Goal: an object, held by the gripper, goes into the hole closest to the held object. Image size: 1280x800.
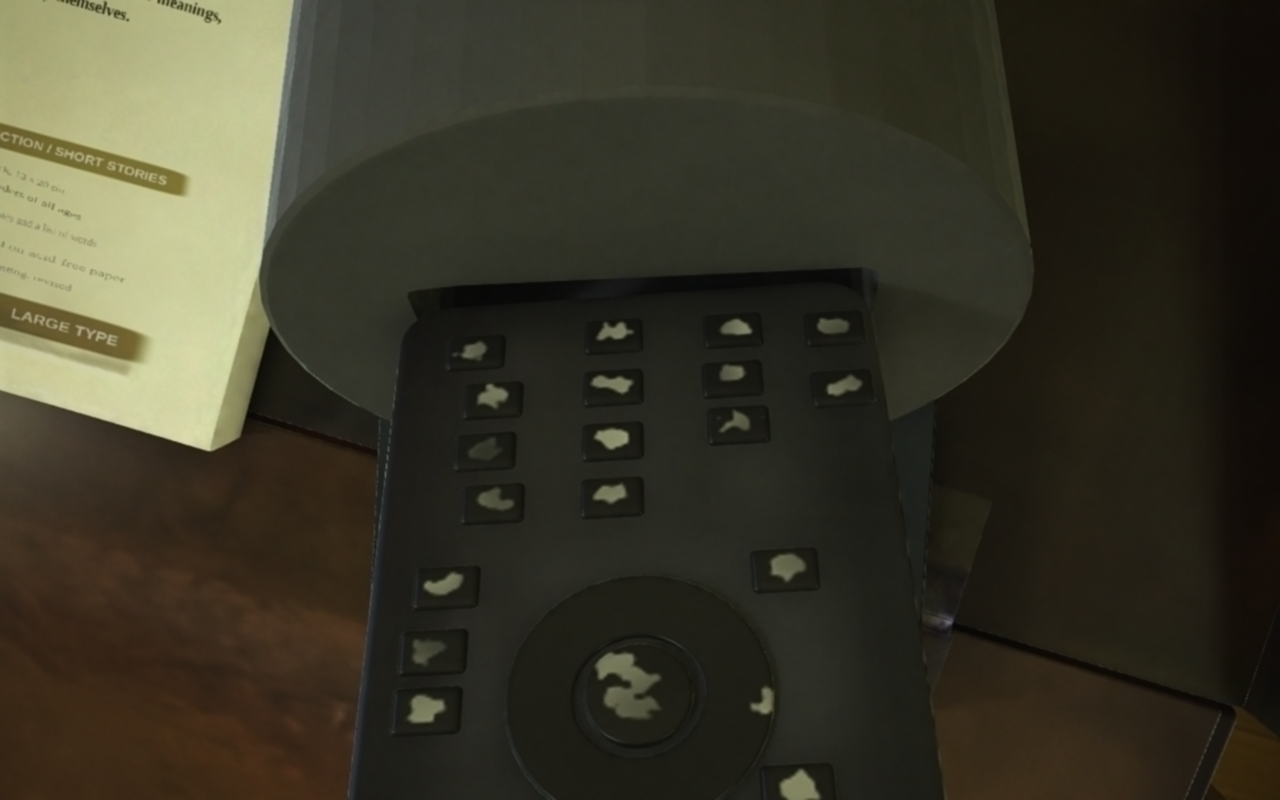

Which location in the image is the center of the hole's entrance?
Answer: (646,326)

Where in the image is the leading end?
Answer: (640,348)

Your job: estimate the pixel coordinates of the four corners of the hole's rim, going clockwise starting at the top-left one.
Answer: (403,287), (881,266), (865,360), (444,377)

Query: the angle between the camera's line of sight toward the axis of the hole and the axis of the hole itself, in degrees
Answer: 62

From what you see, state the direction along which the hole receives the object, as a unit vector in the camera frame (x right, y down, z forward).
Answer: [-0.01, -0.91, 0.42]

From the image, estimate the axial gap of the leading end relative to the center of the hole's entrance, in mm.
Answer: 3

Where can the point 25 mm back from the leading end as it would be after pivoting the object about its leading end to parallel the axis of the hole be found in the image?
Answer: (642,530)

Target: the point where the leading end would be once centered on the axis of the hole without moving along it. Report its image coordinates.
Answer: (646,349)

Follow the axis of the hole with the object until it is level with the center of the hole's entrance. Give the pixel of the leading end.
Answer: (640,325)

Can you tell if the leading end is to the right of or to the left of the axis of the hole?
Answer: left

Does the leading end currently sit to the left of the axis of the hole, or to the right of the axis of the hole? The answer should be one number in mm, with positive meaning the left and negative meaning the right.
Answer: 1

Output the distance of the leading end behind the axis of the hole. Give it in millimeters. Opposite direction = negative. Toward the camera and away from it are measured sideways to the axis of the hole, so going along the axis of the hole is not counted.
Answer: 0

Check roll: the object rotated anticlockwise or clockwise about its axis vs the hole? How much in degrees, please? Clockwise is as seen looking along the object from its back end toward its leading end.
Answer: 1 degree anticlockwise

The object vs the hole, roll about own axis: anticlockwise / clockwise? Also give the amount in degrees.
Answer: 1 degree anticlockwise

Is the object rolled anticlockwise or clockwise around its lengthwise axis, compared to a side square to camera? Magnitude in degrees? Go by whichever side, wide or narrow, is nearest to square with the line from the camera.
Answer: 4 degrees anticlockwise

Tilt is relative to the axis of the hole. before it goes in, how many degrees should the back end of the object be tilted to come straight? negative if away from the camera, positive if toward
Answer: -12°

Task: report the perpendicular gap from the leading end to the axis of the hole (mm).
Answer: 1
